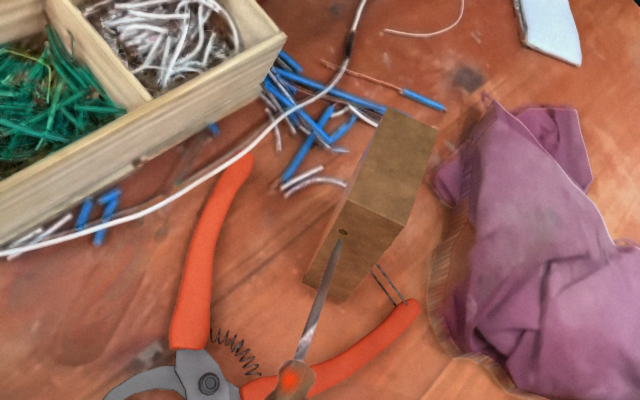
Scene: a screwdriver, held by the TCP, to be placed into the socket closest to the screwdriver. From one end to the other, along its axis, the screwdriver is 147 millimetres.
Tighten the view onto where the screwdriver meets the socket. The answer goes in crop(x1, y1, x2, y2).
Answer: crop(290, 200, 390, 300)
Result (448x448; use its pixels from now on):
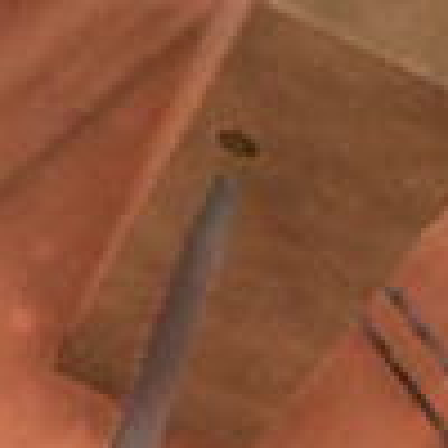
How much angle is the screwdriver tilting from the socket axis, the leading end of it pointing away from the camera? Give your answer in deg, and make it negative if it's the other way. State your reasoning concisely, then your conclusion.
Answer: If it were straight, the screwdriver would be seen about 60° from end-on
It's seen about 51° from end-on
Its tail end leans 60 - 51 = 9° nearer to the camera, so its leading end points further from the camera
So: 9
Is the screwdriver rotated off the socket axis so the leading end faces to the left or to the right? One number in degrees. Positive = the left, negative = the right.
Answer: 3
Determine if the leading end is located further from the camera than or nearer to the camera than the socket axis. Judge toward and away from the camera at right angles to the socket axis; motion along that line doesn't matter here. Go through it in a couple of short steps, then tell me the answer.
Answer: Leading end at [225, 181], socket at [237, 144]
Gap along the axis ≈ 6.9 mm
Pushed straight in, it lands at [246, 130]
Its miss has a component of 16.9 px nearer to the camera
Scale that way ≈ 4.91 px/mm
Offset = 16.9 / 4.91 = 3.4 mm
So: nearer
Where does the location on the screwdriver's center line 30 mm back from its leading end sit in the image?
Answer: [147, 411]
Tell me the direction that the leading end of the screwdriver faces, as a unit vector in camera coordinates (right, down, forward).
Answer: [0.27, -0.69, 0.67]
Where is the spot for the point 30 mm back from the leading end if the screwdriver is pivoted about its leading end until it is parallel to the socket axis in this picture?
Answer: [122, 425]
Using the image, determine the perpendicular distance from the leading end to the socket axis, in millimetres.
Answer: 3.5 mm
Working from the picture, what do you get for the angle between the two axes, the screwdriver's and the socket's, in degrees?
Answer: 9°
